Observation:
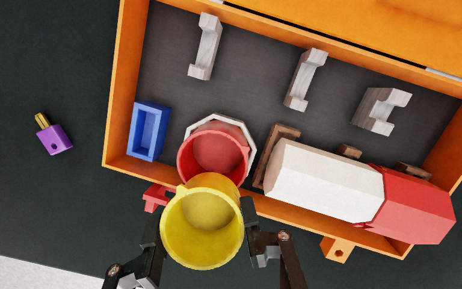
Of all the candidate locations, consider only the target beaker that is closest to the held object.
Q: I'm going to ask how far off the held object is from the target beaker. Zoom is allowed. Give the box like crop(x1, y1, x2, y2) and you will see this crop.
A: crop(90, 80, 290, 280)
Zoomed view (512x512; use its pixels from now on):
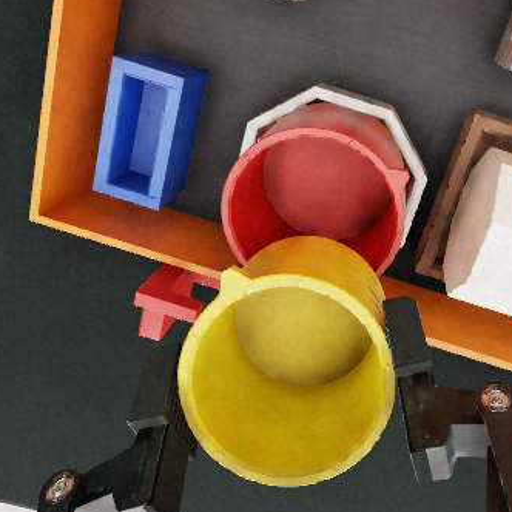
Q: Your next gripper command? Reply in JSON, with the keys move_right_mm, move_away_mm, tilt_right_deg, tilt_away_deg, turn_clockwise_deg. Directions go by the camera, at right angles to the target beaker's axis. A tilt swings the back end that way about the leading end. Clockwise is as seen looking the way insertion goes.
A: {"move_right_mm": -8.8, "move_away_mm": -26.7, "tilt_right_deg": 0, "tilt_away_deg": 14, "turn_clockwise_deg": 0}
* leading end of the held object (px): [307, 313]
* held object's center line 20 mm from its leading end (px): [299, 340]
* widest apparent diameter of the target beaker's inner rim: 169 px
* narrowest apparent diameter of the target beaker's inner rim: 155 px
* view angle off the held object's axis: 20°
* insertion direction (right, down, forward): [0.08, -0.29, 0.96]
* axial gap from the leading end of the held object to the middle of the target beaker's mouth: 7 mm
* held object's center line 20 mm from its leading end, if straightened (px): [294, 356]
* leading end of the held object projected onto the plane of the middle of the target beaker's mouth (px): [311, 300]
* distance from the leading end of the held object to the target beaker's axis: 28 mm
